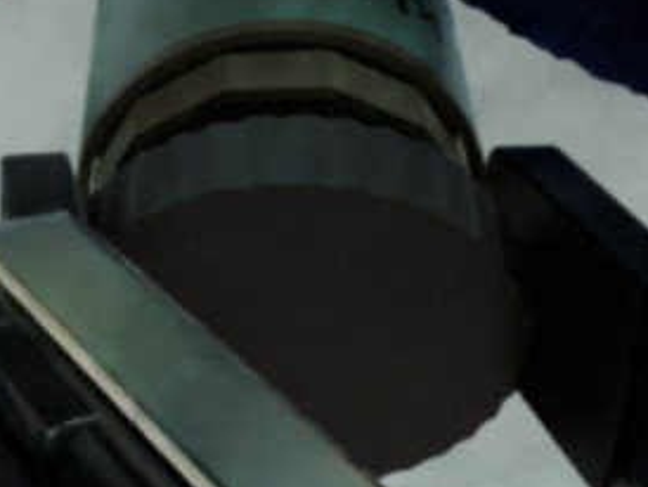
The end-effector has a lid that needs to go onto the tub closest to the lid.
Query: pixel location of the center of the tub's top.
(277, 243)

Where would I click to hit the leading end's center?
(282, 284)

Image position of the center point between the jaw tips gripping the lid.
(266, 225)

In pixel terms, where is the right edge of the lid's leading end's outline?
(519, 277)

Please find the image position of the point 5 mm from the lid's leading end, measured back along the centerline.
(283, 319)

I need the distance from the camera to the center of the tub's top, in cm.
17.6 cm

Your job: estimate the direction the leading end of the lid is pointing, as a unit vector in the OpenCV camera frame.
[0.13, -0.71, 0.69]

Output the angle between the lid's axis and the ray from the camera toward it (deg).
46.7°

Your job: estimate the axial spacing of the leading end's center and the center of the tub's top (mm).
7.7 mm

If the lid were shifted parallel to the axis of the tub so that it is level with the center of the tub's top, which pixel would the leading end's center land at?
(280, 240)

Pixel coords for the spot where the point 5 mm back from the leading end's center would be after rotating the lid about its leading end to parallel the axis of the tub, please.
(283, 315)

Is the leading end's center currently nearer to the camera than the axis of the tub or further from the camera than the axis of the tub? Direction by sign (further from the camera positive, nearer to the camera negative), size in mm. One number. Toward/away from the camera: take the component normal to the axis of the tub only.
-0.5

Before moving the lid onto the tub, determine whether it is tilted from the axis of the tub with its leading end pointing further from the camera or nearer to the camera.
Nearer

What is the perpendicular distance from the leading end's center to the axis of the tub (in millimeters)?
0.6 mm
